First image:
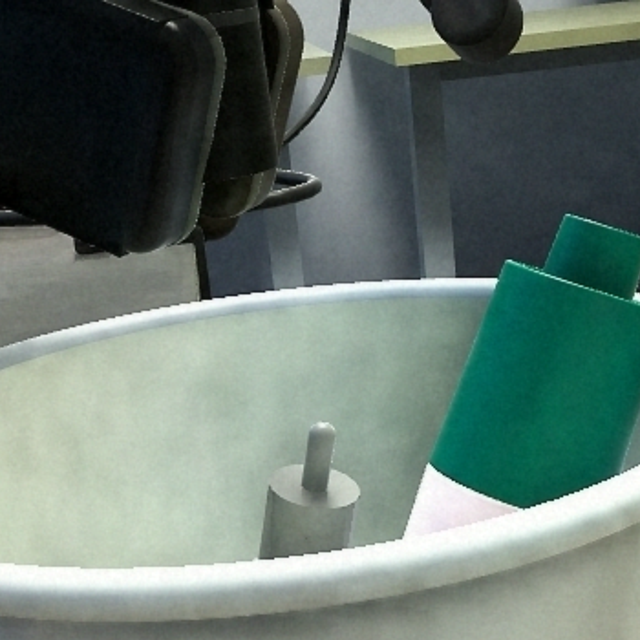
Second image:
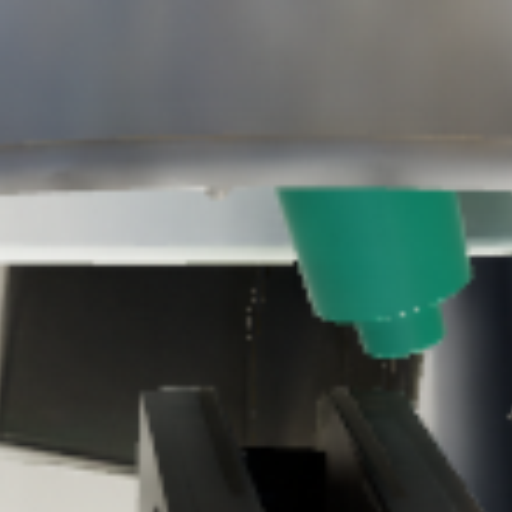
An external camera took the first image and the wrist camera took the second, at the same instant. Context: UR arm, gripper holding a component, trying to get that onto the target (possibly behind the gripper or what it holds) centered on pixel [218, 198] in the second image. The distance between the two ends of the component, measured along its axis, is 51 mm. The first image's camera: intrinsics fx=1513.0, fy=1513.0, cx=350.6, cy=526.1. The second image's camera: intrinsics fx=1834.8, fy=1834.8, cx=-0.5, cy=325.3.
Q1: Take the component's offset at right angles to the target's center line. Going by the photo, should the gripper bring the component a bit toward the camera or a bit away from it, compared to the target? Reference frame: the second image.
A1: A bit away from the camera, 9.1 mm.

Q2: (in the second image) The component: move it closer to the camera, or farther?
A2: Farther

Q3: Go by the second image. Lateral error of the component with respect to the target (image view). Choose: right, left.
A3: Right

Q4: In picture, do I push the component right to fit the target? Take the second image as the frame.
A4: No
